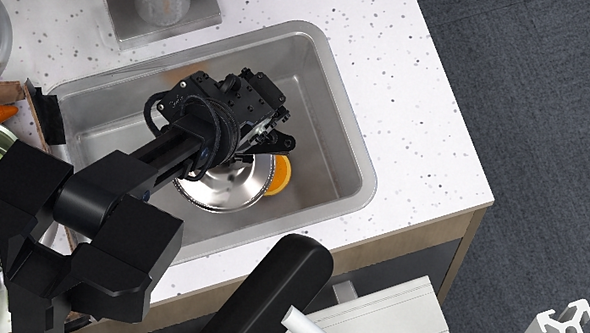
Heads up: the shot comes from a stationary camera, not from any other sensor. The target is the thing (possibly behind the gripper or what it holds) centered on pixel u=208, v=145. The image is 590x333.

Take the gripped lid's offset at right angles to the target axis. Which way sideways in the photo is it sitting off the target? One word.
right

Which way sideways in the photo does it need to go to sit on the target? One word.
left

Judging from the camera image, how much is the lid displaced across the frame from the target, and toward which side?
10.0 mm toward the right

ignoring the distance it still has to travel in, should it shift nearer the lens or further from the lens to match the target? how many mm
further from the lens, 17.3 mm

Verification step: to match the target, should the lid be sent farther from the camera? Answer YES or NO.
YES

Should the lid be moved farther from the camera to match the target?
Yes

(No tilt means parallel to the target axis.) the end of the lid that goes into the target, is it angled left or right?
left

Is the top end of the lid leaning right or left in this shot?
Right.

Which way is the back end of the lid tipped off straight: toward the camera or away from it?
The back end is tipped toward the camera.
